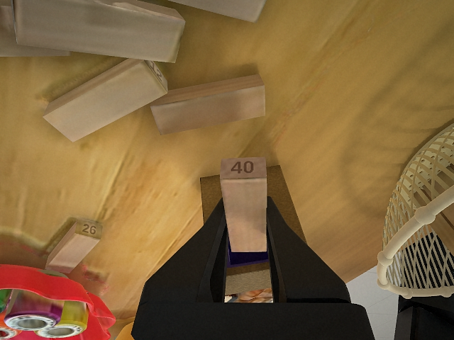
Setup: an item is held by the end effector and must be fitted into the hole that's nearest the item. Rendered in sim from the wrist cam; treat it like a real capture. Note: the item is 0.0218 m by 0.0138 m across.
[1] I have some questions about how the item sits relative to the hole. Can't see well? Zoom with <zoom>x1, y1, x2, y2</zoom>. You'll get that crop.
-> <zoom>180, 160, 350, 330</zoom>
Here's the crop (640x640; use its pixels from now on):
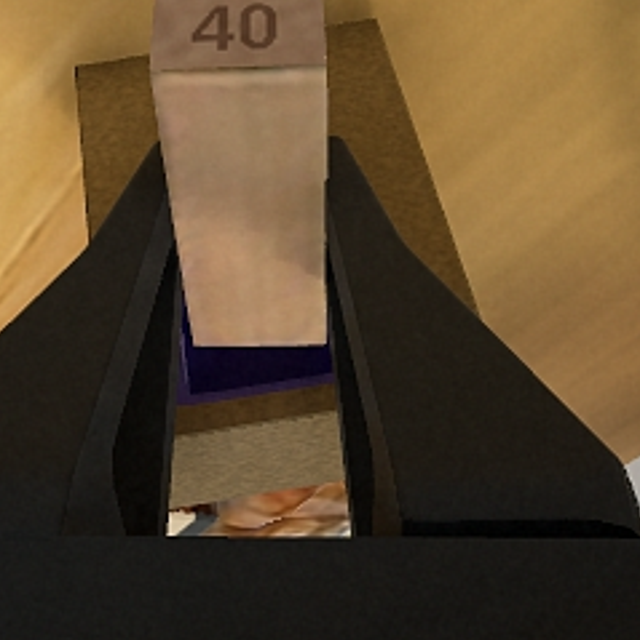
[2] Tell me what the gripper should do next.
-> Twist the item 9.3° counterclockwise, as seen from its back end. Move the item 1.9 mm towards the camera. Then slide it straight in.
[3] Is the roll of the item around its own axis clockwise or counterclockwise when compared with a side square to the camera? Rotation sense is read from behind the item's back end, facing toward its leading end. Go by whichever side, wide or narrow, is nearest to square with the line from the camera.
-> clockwise
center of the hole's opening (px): (257, 334)
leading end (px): (259, 309)
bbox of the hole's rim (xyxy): [174, 276, 345, 396]
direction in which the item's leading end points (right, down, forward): [0.09, 0.70, 0.71]
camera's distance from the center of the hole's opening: 19.4 cm
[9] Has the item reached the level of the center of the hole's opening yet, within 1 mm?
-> no
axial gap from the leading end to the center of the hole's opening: 4.7 mm
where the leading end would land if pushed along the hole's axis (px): (260, 323)
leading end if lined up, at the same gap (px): (255, 320)
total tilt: 1.6°
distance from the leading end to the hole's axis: 2.0 mm
